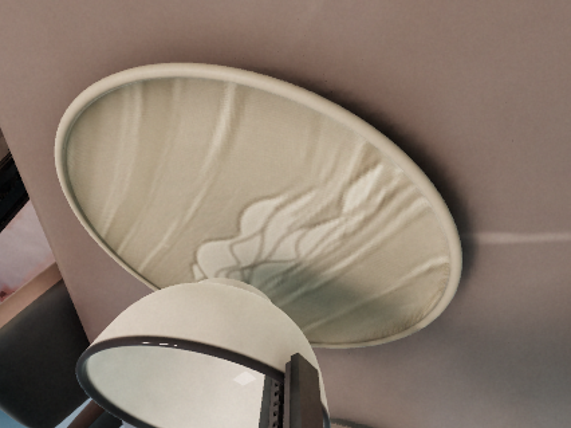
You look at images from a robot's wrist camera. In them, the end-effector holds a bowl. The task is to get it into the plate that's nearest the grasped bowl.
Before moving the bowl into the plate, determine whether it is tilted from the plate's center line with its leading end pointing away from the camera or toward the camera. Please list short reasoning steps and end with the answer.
If it were straight, the bowl would be seen about 66° from end-on
It's seen about 57° from end-on
Its rear end leans 66 - 57 = 9° toward the camera, so its leading end points away from the camera
Final answer: Away
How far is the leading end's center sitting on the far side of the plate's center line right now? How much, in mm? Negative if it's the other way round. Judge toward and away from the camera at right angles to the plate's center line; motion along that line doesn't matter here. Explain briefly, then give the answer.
Leading end at (231, 305), plate at (242, 255)
Gap along the axis ≈ 15.7 mm
Pushed straight in, it lands at (241, 281)
Its miss has a component of 24.6 px away from the camera
Scale that way ≈ 0.91 px/mm
Offset = 24.6 / 0.91 = 27.0 mm
Final answer: 27.0
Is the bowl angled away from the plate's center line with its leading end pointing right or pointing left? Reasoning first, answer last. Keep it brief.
Leading end at (231, 305)
50 mm back along its center line: (206, 392)
If it were straight, that would be at (195, 394)
The difference has a component of 9.2 px right
At about 2.12 px/mm, that's 9.2 / 2.12 = 4.3 mm
Its rear end leans asin(4.3 / 50) = 5° that way, so its leading end points left
Final answer: Left
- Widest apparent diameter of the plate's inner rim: 413 px
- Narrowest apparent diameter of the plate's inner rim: 233 px
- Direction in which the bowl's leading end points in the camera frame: [0.18, -0.72, 0.67]
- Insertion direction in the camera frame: [0.30, -0.78, 0.55]
